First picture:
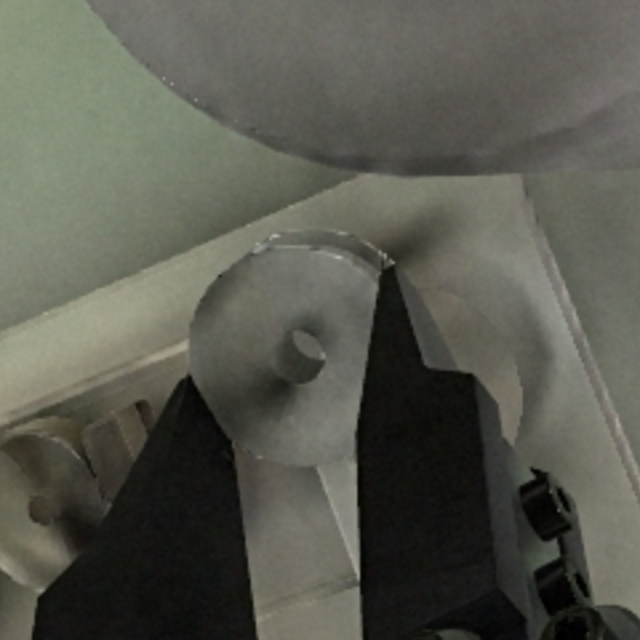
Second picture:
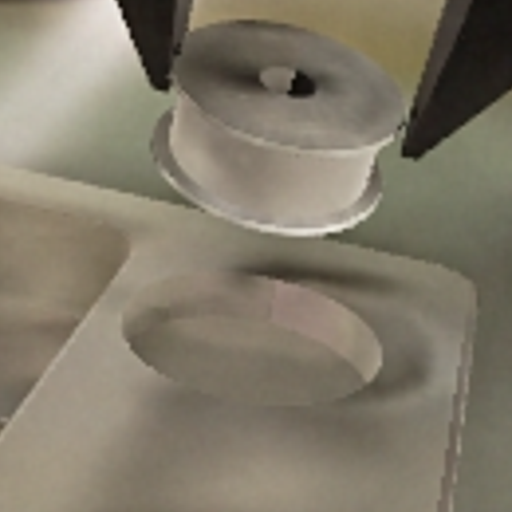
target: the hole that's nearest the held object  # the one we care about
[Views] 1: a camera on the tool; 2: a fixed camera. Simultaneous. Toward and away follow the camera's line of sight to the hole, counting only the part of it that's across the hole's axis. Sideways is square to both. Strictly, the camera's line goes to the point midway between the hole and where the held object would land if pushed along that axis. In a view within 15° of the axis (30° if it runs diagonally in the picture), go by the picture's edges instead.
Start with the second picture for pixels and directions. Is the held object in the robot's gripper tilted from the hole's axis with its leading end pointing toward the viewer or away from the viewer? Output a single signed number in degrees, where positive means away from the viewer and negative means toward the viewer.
11.5
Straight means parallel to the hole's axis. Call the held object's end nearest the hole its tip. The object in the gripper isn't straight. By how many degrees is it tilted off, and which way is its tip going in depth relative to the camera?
11.5°, tip away from the camera
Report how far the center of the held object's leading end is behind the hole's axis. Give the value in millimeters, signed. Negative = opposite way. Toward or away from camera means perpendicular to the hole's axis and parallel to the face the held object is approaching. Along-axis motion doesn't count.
11.8
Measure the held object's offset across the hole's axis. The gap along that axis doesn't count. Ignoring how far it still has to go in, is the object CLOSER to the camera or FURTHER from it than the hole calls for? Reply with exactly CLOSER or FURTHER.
FURTHER
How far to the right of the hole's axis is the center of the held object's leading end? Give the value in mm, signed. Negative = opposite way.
-1.5
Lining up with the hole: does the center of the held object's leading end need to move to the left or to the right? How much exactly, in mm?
Right, 1.5 mm
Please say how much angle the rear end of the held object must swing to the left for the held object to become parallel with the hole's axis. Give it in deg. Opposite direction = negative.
4.7
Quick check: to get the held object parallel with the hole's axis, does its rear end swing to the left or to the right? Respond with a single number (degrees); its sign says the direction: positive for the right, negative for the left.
-4.7
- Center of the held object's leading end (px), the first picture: (318, 332)
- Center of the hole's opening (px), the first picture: (416, 395)
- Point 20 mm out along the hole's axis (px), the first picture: (357, 424)
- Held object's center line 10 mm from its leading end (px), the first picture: (298, 356)
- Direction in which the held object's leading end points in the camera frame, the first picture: [0.14, -0.14, 0.98]
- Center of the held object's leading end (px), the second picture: (266, 163)
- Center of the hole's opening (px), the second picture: (251, 333)
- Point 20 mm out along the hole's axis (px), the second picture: (282, 156)
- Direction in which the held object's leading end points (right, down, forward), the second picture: [-0.24, 0.84, 0.48]
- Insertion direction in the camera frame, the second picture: [-0.17, 0.94, 0.30]
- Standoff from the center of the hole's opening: 14.4 mm
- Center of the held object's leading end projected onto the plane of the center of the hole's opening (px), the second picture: (246, 281)
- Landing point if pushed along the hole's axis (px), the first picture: (363, 318)
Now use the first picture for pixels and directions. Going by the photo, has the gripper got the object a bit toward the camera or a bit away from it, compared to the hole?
A bit away from the camera, 2.9 mm.
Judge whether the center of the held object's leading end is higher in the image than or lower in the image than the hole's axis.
Higher
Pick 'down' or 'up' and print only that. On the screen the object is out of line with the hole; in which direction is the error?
up
